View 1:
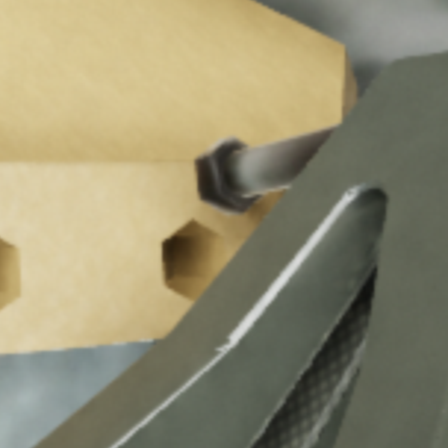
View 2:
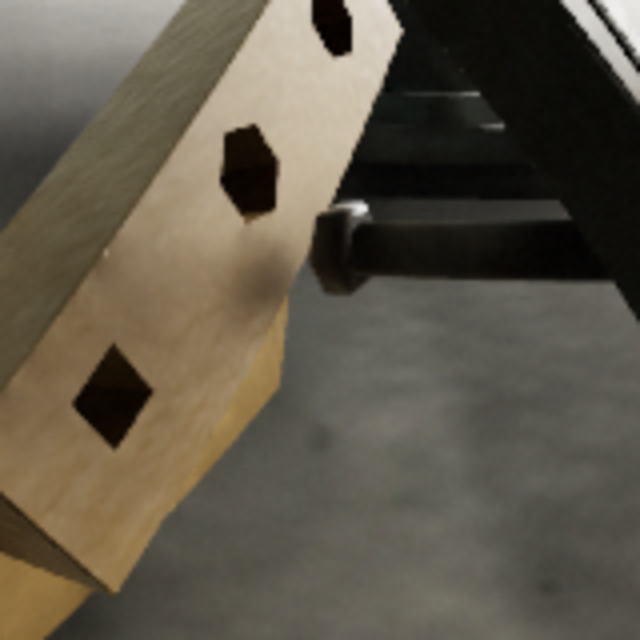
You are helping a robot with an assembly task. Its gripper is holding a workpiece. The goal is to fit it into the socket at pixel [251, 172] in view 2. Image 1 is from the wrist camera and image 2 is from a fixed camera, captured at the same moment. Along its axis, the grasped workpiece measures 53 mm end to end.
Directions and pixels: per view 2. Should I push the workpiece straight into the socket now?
No. Swing the workpiece's back end 7 degrees toward the top of the picture and 2 degrees toward the viewer, pivoting on its leading end. Shift the workpiece 9 mm toward the top of the picture and 5 mm toward the viewer. Then slide it straight in.
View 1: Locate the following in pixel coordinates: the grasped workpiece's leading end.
x=220, y=178
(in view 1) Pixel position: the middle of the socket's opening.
x=194, y=261
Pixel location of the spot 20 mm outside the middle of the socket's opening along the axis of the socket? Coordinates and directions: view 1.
x=299, y=266
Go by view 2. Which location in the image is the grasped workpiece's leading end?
x=326, y=248
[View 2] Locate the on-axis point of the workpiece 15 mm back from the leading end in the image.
x=463, y=250
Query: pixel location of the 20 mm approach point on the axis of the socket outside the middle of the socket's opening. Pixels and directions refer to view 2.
x=429, y=138
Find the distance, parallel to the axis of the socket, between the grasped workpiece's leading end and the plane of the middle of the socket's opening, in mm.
4 mm
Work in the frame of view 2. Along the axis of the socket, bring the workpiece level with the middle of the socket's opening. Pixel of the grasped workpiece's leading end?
x=291, y=251
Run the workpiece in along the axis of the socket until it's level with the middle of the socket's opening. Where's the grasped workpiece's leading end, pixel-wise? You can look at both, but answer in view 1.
x=198, y=179
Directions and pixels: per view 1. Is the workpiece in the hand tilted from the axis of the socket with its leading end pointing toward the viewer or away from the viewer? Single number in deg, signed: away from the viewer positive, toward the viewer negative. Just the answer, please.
-2
